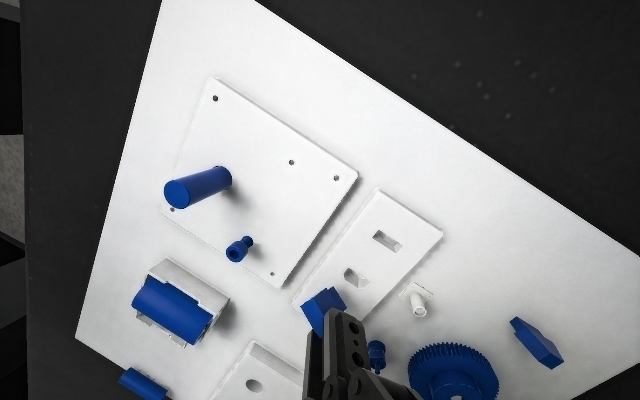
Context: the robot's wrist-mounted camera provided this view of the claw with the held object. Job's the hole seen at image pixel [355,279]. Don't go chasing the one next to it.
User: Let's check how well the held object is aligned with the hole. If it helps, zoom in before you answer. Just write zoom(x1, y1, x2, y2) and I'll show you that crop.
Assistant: zoom(280, 260, 400, 380)
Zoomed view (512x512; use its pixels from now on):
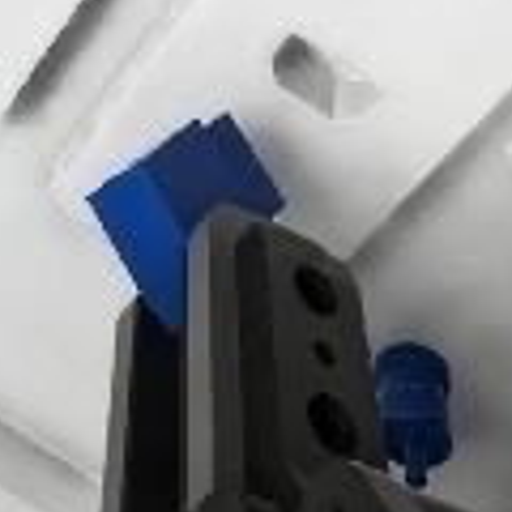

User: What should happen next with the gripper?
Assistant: Swing the held object's rear end 21.2 deg right and 11.3 deg to the far side, pivoting on its leading end. Shift the held object 11.6 mm right and 8.3 mm to the near side. Then guide it straight in.

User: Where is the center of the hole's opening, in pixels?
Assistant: [322, 83]

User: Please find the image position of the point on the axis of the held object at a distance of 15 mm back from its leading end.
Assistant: [193, 210]

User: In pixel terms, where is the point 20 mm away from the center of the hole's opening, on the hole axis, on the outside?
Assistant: [316, 167]

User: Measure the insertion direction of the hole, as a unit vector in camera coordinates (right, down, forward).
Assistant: [0.18, -0.30, 0.93]

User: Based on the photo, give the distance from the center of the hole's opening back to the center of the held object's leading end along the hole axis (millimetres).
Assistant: 13.5 mm

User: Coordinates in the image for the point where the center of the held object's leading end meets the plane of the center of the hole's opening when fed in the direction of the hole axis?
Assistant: [248, 112]

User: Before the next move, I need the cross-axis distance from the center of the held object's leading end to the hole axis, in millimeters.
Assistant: 14.3 mm
